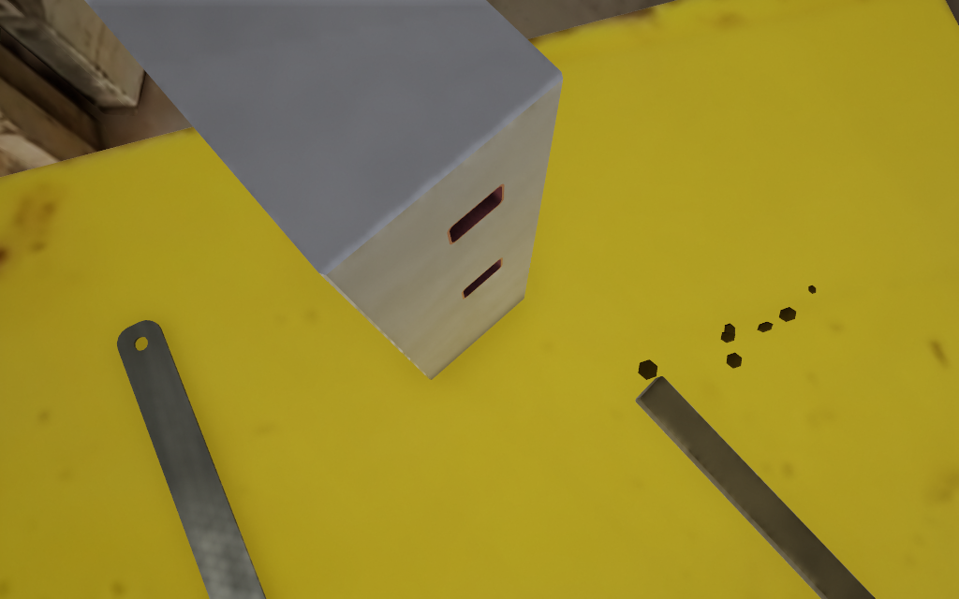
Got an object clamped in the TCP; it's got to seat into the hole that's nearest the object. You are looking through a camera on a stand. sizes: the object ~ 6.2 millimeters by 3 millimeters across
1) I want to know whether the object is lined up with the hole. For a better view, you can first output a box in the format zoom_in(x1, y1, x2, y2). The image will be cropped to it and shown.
zoom_in(370, 59, 910, 599)
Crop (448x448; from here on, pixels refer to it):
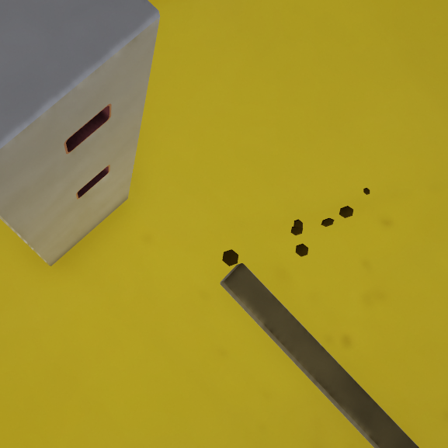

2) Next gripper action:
Swing the object's rear end 5 degrees toward the viewer, pivoting on its leading end. Turn it 9 degrees anticlockwise, as seen from its rear end. Move the object 8.4 mm to the left and 2.0 mm away from the viewer. Then guide it straight in.

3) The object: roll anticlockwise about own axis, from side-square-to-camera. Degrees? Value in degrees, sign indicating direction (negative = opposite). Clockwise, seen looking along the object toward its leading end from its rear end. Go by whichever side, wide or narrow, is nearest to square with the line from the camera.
-22
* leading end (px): [230, 272]
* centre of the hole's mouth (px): [93, 182]
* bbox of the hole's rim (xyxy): [77, 165, 108, 198]
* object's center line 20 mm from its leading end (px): [298, 344]
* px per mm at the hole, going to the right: 4.4
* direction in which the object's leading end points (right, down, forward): [-0.68, -0.73, 0.11]
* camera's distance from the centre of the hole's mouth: 11.8 cm
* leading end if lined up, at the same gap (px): [200, 298]
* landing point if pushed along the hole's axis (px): [119, 155]
